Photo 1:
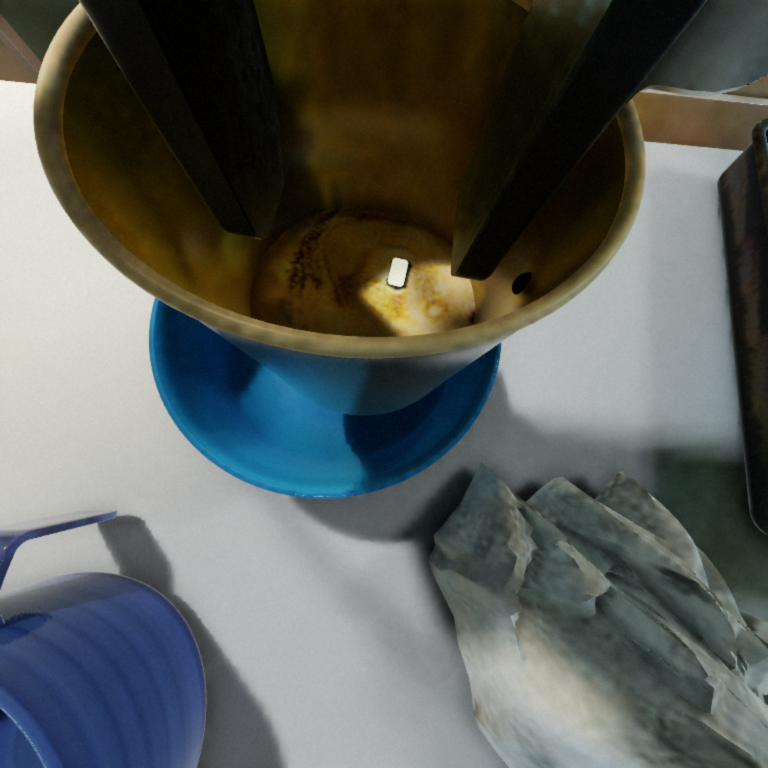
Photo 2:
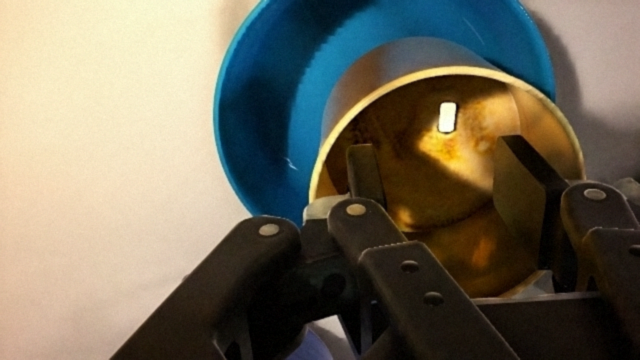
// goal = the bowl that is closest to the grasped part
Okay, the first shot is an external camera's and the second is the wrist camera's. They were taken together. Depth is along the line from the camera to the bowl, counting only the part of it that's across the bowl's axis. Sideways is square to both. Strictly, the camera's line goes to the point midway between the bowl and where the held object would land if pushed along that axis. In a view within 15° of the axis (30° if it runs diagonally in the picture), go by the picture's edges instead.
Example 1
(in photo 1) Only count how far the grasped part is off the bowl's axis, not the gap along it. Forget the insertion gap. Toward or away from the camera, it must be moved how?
Away from the camera
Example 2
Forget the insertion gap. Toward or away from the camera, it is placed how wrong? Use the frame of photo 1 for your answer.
Too much toward the camera
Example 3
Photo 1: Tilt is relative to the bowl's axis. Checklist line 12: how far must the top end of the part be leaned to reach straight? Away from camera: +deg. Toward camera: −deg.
-2°
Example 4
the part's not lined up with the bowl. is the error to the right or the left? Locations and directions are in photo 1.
to the right
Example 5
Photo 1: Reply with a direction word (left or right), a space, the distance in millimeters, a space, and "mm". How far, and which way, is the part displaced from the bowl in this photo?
right 9.8 mm
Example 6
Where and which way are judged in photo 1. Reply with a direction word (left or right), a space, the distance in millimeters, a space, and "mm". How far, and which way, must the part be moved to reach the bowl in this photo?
left 9.8 mm
